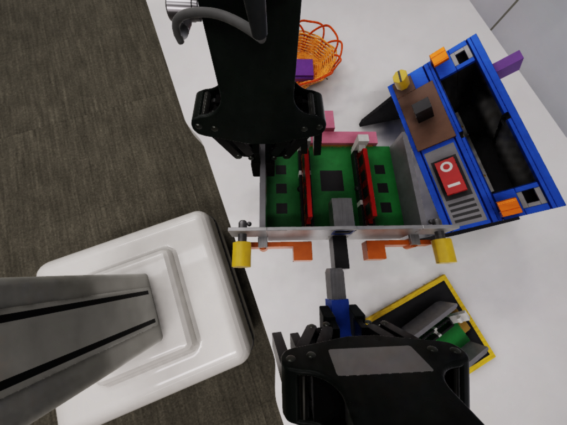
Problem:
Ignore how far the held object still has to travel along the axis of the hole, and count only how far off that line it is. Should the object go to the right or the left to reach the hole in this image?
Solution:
The right
